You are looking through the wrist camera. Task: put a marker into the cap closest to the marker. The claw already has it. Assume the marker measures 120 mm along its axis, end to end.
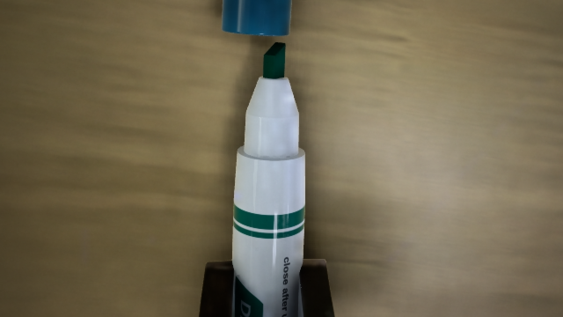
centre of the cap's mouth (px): x=255, y=33
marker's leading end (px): x=277, y=42
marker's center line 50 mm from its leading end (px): x=269, y=249
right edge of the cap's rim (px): x=285, y=35
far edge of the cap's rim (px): x=256, y=31
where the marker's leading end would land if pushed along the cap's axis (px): x=277, y=34
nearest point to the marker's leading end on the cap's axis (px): x=255, y=41

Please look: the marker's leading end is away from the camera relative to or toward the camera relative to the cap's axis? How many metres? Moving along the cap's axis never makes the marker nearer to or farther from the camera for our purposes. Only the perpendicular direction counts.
Hard to tell from this view: probably between 0.001 m toward and 0.015 m away. I'd look again from closer, or from another side.

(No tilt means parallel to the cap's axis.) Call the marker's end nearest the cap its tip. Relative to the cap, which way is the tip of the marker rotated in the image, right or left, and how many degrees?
Left, 2 degrees

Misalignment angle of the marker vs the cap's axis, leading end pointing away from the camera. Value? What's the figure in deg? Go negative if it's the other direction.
0
